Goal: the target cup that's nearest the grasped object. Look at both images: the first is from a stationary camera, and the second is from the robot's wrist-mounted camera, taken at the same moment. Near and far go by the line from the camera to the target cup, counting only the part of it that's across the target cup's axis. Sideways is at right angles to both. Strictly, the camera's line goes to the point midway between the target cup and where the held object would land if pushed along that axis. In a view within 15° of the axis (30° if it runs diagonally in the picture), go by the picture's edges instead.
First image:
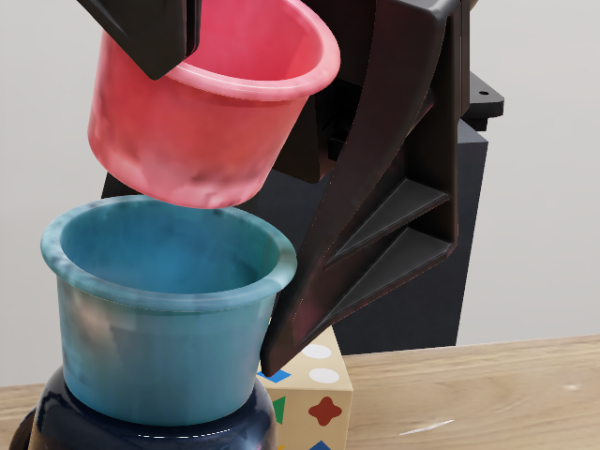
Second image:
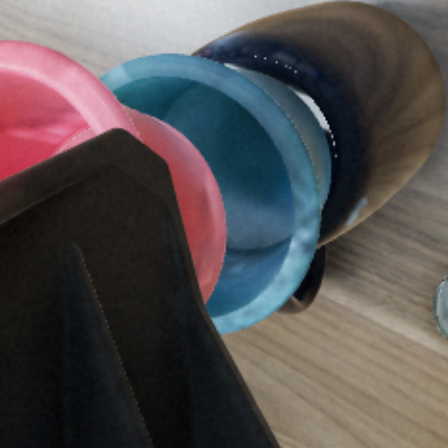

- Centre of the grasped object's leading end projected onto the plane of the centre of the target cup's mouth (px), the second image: (178, 196)
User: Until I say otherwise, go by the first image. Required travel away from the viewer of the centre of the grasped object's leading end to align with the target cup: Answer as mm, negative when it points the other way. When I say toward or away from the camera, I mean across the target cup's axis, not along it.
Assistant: 2.8
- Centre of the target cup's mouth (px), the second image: (170, 202)
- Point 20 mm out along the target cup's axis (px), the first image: (175, 182)
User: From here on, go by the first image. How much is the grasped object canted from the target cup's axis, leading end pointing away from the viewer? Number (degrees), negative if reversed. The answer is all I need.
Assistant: 10
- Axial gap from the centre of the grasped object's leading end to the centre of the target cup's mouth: 29.4 mm
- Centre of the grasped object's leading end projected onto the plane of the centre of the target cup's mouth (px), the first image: (167, 248)
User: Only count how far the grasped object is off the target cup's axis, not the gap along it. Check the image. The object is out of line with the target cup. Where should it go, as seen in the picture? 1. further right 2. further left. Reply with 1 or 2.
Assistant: 1
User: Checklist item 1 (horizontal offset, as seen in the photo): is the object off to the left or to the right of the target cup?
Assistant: Left
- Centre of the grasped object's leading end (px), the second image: (120, 229)
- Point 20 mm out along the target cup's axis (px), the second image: (132, 223)
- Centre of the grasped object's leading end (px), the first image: (175, 155)
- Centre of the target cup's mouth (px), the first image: (170, 244)
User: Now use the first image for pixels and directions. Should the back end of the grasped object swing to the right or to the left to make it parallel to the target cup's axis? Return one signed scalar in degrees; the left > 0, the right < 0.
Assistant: 11
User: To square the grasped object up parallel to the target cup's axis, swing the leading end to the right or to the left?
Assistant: Right
